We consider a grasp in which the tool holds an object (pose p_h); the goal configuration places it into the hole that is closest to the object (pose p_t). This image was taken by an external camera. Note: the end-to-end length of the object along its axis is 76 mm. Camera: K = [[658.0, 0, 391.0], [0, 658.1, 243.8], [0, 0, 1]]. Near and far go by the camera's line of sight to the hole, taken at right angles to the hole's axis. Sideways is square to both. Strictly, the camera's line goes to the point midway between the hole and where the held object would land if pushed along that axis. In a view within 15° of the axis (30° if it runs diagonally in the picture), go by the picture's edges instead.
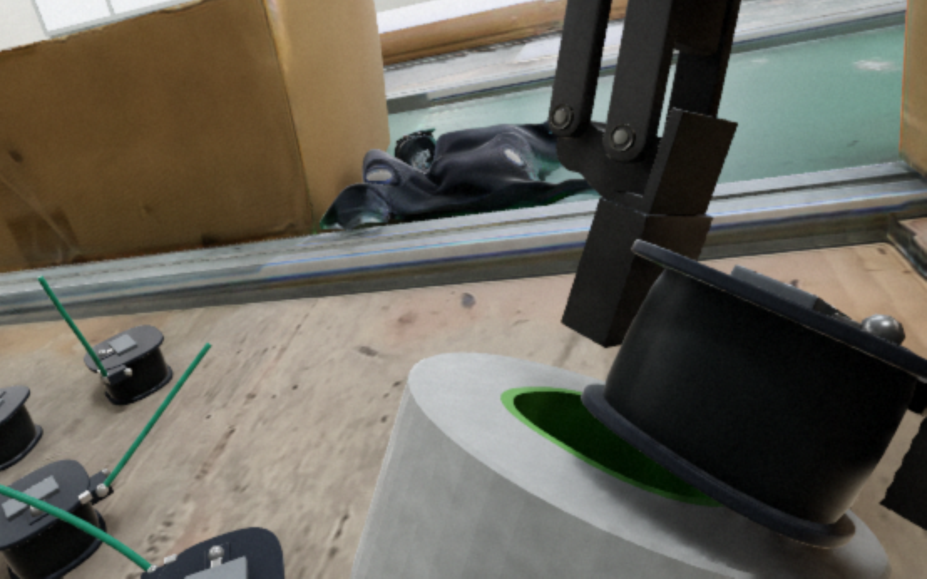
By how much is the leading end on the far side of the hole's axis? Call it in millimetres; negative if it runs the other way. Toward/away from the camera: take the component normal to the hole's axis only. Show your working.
Leading end at (706,461), hole at (624,436)
Gap along the axis ≈ 5.8 mm
Pushed straight in, it lands at (691,503)
Its miss has a component of 34.2 px to the near side
Scale that way ≈ 2.1 px/mm
Offset = 34.2 / 2.1 = 16.3 mm
Final answer: -16.3
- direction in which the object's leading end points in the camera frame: [-0.41, 0.91, 0.12]
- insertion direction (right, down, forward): [-0.27, 0.96, 0.11]
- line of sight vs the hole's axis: 74°
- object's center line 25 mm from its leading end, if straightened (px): (774,270)
